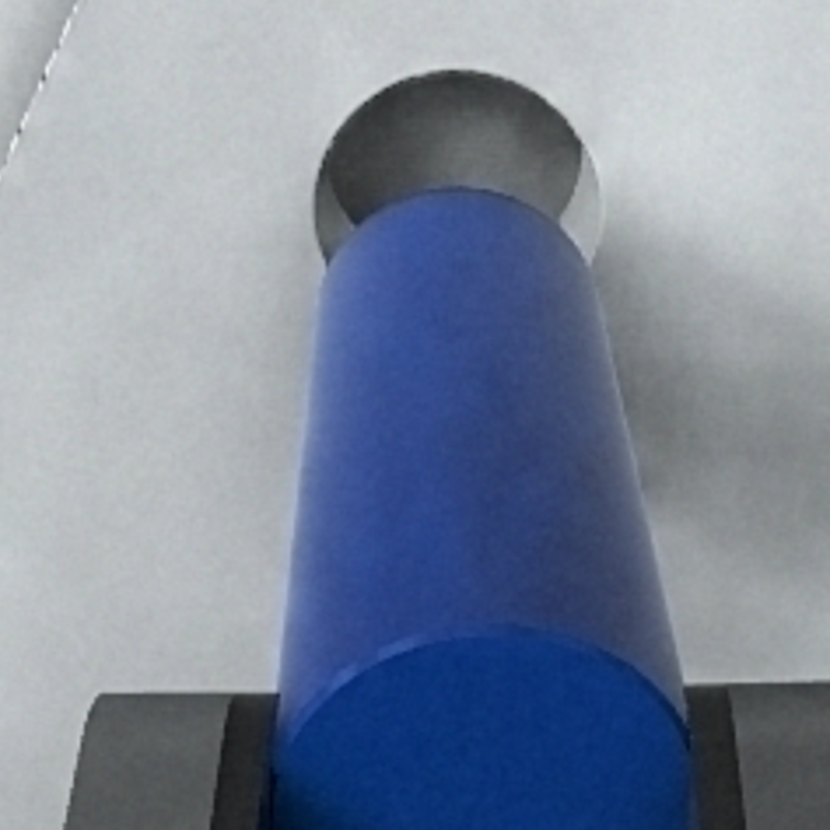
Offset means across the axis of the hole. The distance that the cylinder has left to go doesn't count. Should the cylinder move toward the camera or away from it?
toward

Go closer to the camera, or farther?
Closer.

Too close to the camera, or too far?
Too far.
